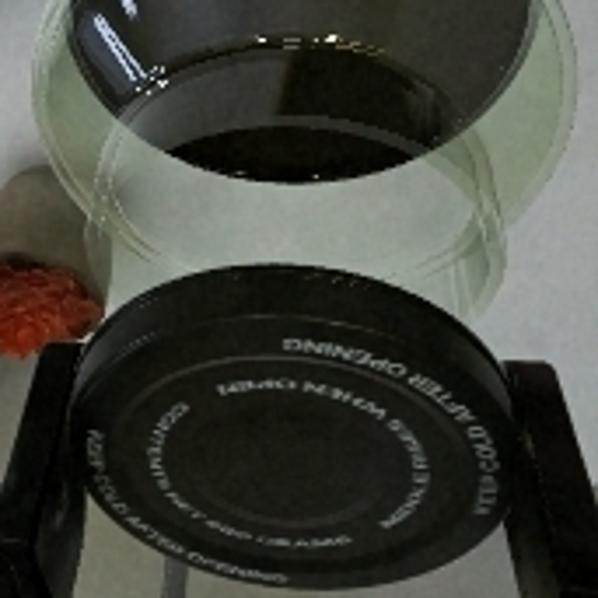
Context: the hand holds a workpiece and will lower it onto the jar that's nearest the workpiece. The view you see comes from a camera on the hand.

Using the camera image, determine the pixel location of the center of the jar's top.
(286, 264)

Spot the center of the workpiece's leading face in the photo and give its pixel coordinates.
(284, 418)

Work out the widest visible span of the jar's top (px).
425 px

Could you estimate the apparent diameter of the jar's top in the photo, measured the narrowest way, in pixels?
265 px

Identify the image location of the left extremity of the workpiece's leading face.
(74, 403)

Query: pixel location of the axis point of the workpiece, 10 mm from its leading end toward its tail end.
(284, 474)

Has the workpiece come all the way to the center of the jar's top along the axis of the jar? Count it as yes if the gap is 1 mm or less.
No

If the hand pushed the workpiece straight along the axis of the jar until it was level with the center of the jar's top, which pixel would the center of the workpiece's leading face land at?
(284, 361)

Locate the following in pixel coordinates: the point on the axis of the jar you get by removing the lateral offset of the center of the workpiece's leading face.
(285, 323)

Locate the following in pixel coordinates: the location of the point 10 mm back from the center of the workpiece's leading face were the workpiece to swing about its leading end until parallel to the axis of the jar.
(283, 479)

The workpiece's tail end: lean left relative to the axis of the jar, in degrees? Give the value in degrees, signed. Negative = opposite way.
-1

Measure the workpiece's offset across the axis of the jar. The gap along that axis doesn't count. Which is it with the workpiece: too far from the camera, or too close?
Too far from the camera, 25.3 mm.

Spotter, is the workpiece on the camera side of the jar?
No

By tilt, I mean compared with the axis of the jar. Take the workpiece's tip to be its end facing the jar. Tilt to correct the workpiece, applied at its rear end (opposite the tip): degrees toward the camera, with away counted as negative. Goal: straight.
-7°

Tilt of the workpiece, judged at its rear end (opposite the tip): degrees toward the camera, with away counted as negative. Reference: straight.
7°

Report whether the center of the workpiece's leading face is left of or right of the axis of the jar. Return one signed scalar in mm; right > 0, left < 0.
0.0

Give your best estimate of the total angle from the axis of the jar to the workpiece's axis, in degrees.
7°
